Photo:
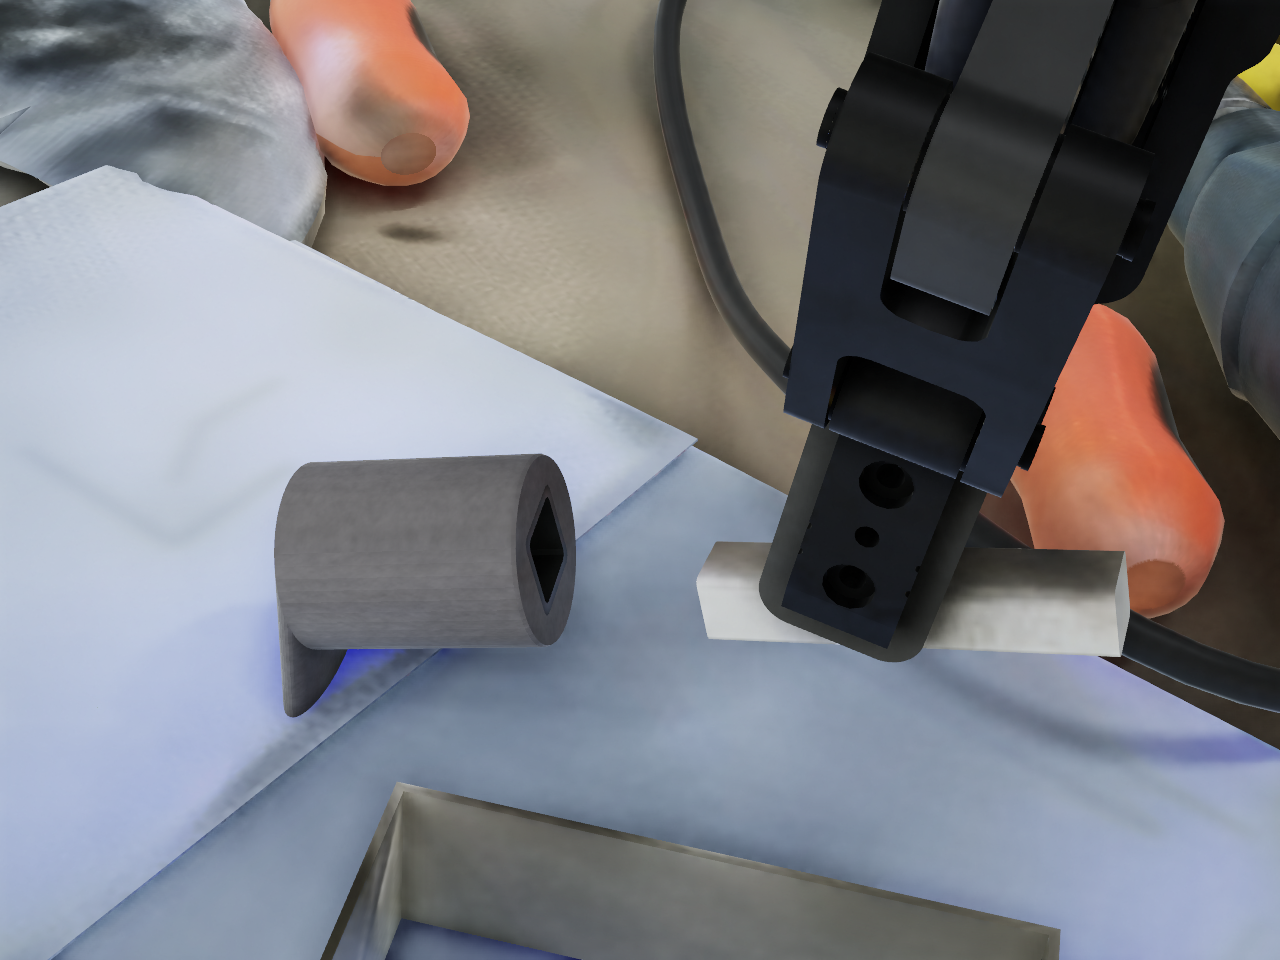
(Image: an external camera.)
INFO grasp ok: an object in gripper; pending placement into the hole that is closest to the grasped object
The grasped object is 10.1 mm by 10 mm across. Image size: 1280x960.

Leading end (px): (713, 589)
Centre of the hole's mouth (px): (547, 550)
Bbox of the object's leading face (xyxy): [695, 538, 730, 641]
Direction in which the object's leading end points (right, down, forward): [-0.93, -0.01, 0.38]
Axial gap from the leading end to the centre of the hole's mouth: 0.0252 m
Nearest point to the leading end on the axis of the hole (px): (720, 545)
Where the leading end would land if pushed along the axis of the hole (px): (536, 592)
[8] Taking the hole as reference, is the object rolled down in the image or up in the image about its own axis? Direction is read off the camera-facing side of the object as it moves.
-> Up
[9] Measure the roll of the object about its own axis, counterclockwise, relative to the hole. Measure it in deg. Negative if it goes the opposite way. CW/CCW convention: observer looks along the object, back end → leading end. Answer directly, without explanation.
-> -6
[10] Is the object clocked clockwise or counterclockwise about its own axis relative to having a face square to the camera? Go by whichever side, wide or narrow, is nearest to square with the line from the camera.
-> Counterclockwise
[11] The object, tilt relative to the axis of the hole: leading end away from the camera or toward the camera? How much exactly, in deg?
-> 6° away
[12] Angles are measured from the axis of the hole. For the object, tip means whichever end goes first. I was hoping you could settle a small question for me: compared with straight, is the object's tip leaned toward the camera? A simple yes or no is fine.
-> No
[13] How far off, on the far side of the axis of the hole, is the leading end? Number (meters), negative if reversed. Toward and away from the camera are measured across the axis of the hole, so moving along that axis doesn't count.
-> -0.0051
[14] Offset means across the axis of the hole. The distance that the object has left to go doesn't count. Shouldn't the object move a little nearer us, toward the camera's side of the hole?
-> No
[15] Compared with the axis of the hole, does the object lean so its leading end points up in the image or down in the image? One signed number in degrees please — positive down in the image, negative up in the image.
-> -3
